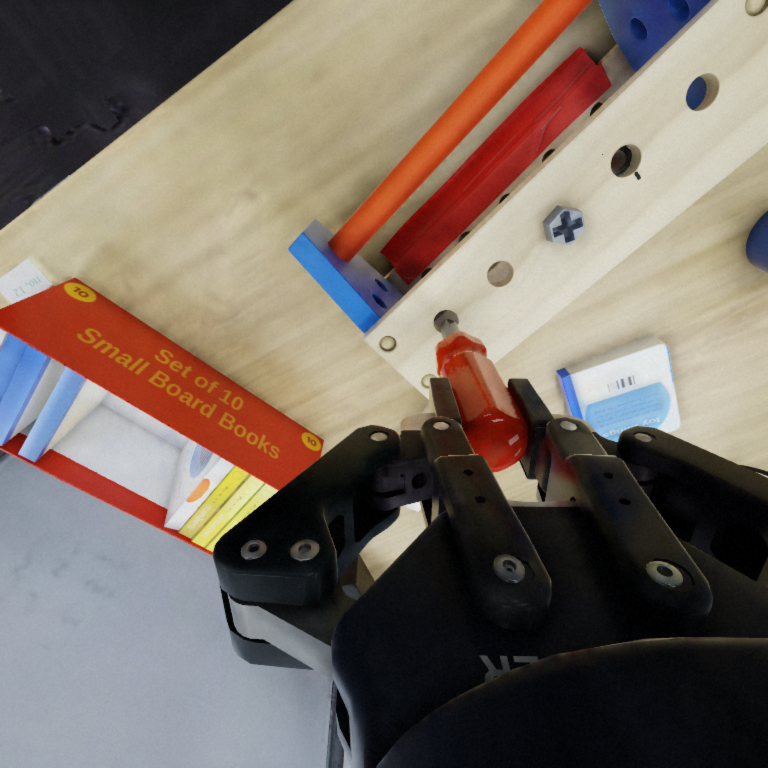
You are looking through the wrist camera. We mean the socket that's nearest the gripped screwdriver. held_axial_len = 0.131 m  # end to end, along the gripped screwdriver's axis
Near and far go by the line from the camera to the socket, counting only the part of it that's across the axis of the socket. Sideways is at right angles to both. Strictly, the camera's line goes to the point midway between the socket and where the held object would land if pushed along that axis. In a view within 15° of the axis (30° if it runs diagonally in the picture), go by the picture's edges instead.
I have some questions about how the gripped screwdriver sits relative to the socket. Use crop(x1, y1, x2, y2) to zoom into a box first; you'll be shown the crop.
crop(410, 280, 510, 380)
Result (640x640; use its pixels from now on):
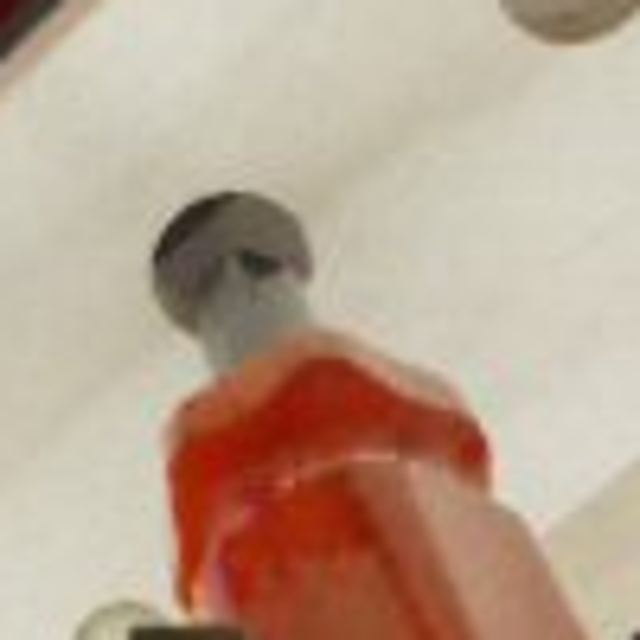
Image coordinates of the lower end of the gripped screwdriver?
(234, 269)
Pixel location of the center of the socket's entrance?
(231, 268)
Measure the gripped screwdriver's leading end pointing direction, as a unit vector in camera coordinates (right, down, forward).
[0.01, -0.44, 0.90]
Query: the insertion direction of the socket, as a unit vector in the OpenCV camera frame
[0.00, -0.48, 0.88]
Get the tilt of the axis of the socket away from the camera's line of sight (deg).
22°
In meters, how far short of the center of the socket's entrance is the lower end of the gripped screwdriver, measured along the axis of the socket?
0.0011 m
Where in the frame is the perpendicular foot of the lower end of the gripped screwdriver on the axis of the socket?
(232, 272)
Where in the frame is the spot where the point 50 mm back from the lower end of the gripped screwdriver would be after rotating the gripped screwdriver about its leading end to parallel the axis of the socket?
(312, 501)
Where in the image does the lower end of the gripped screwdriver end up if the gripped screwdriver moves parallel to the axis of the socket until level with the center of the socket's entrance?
(232, 265)
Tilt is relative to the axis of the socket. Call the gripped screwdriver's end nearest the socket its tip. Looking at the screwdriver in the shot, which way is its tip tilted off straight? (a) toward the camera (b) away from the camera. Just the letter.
b
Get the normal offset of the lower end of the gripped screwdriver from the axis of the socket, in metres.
0.0003 m
